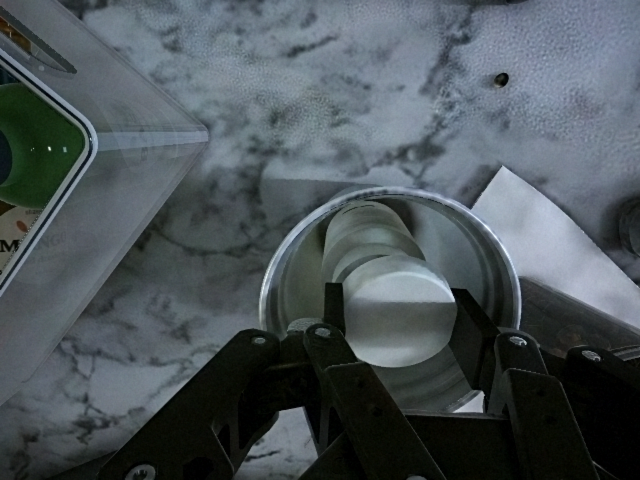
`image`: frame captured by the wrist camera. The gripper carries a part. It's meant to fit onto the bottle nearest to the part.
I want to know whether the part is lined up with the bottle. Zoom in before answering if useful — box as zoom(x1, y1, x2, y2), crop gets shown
zoom(290, 190, 490, 390)
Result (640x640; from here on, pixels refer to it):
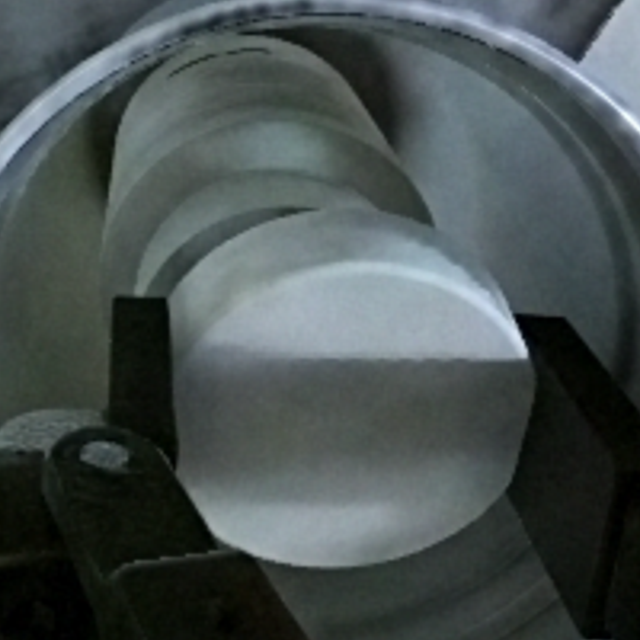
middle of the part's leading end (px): (328, 364)
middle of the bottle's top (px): (282, 350)
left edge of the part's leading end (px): (152, 403)
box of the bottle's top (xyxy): [131, 206, 438, 486]
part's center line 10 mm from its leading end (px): (341, 413)
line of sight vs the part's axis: 38 degrees
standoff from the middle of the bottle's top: 6.0 mm
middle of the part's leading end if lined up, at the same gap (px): (287, 369)
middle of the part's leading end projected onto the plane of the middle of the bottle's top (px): (323, 345)

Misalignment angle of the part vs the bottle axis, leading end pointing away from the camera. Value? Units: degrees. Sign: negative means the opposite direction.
-12

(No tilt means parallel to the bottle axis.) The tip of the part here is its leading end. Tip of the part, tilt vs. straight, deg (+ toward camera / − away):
12°
